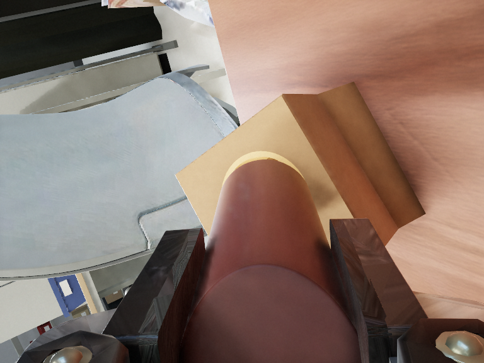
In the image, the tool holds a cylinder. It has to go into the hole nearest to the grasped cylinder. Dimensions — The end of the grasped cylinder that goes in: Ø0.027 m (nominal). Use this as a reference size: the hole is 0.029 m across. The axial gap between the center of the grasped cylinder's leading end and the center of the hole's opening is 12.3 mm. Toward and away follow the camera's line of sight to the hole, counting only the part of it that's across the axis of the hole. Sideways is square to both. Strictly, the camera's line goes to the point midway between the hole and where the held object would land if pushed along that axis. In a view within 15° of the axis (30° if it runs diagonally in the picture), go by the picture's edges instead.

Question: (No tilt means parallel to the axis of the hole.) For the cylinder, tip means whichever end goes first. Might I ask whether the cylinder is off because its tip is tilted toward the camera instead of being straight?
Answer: No
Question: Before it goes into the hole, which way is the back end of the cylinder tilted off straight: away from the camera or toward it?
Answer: The back end is tilted 22.3° toward the camera.
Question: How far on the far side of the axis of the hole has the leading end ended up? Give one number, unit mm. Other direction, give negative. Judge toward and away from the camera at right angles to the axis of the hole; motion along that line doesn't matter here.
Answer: -7.1
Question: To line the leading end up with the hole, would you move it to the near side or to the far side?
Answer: Far side
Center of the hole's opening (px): (263, 201)
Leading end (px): (265, 204)
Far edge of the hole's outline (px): (230, 216)
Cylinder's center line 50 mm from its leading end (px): (269, 295)
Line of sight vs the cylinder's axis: 19.7°
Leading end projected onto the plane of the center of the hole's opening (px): (282, 196)
